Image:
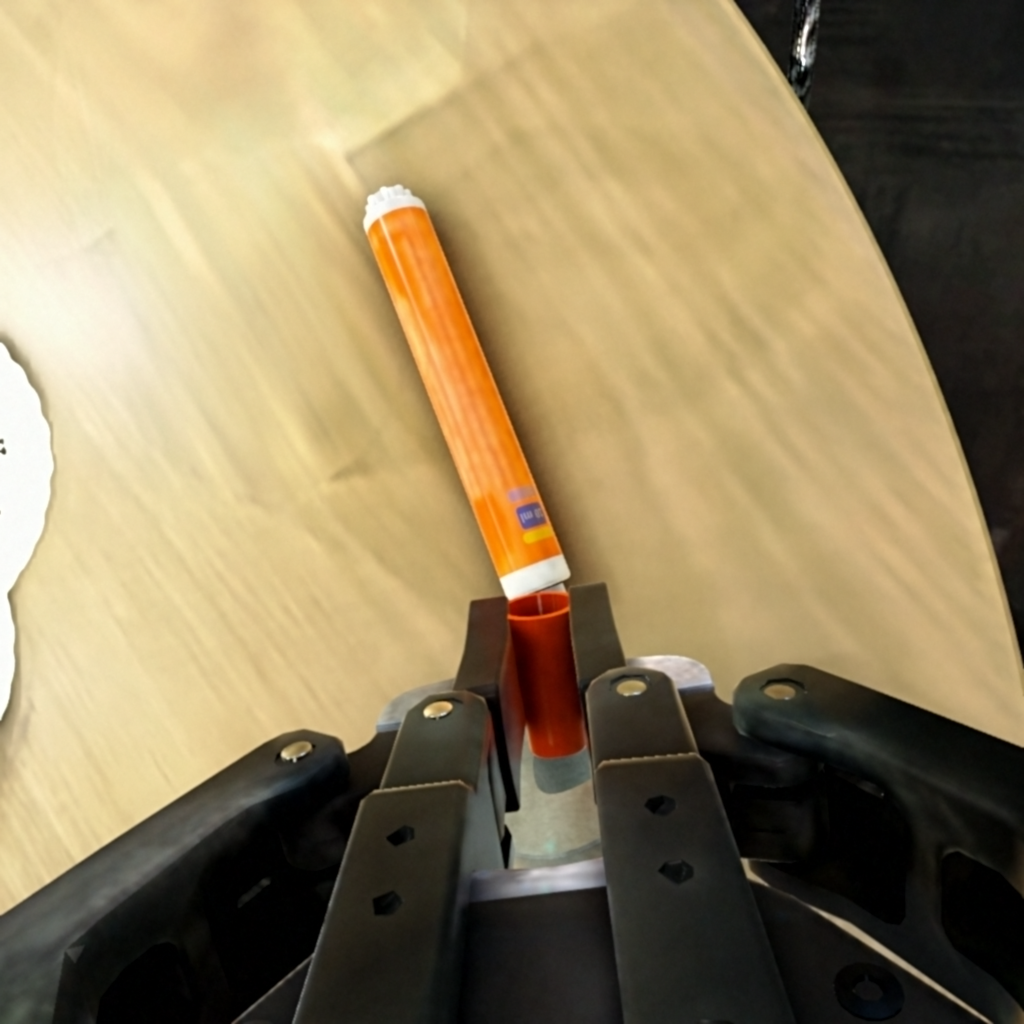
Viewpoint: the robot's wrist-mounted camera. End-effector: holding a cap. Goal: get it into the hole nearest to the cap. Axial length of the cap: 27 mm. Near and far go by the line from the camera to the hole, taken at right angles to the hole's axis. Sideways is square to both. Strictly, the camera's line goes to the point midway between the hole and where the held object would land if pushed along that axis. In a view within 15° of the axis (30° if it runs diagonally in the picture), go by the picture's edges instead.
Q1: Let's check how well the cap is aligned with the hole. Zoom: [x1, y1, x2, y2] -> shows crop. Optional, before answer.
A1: [370, 500, 730, 860]
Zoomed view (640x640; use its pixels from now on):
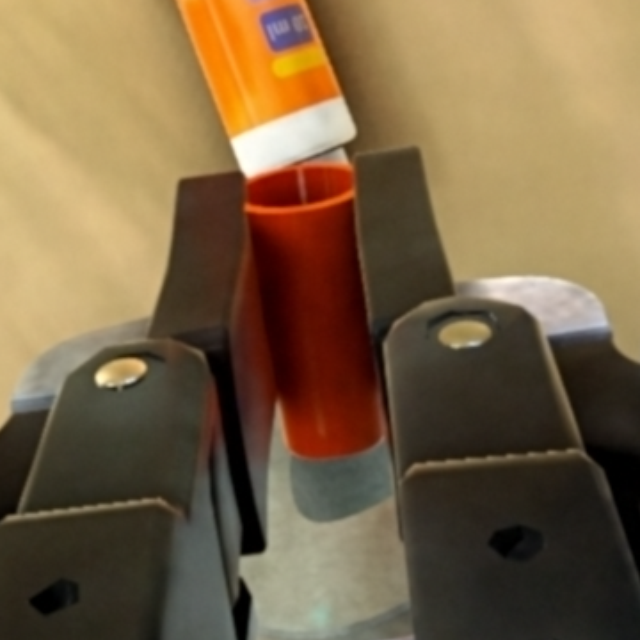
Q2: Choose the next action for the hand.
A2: Tilt the cap's rear end 25° left and 11° towards the camera, pivoting on its leading end. Shift the cap 1.7 mm away from the camera. Then slide it straight in.
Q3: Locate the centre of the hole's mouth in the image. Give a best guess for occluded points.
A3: (353, 456)
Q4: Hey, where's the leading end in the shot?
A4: (335, 435)
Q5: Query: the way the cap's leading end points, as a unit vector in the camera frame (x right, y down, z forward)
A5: [0.15, 0.97, 0.20]
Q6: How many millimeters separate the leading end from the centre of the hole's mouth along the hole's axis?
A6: 5.3 mm
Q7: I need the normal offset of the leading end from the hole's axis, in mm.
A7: 1.7
